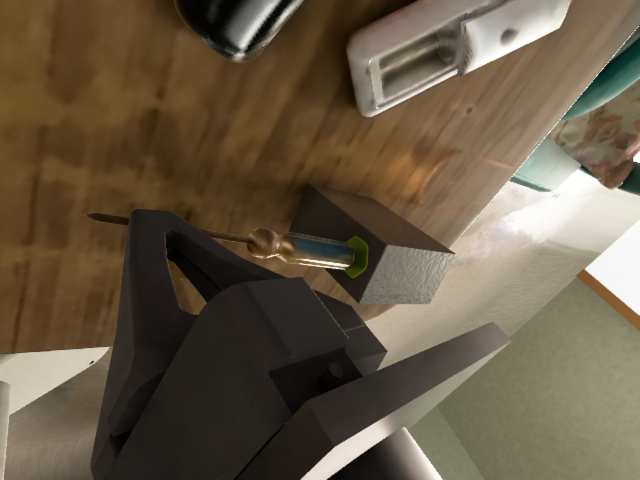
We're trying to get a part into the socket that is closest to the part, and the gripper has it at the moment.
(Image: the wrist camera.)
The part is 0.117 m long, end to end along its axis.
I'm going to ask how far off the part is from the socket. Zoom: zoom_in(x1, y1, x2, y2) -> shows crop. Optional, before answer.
zoom_in(270, 200, 410, 340)
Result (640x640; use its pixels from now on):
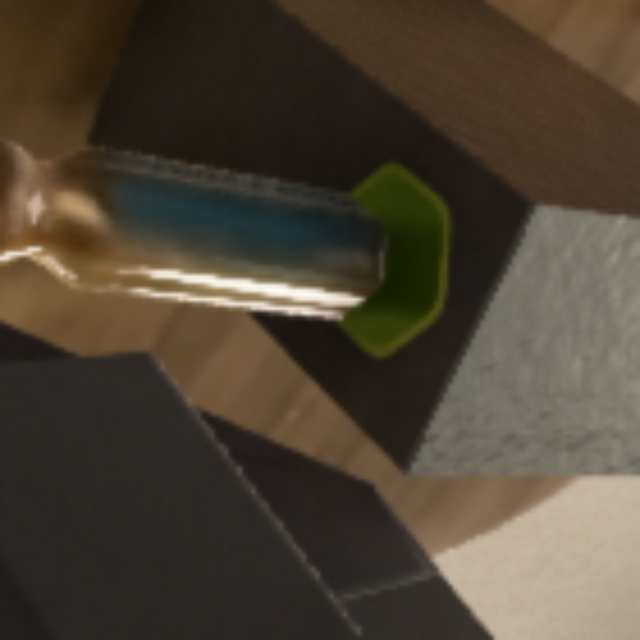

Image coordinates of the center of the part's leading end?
[360, 259]

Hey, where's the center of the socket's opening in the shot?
[385, 260]

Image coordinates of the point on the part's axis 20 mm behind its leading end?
[222, 237]

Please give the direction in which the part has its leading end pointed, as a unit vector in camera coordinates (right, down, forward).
[0.75, 0.14, 0.64]

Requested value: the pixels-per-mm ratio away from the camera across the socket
6.3

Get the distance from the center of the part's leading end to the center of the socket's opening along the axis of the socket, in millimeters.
2.2

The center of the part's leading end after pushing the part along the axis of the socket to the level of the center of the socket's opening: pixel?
[374, 260]

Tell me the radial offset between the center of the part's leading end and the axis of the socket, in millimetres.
1.7
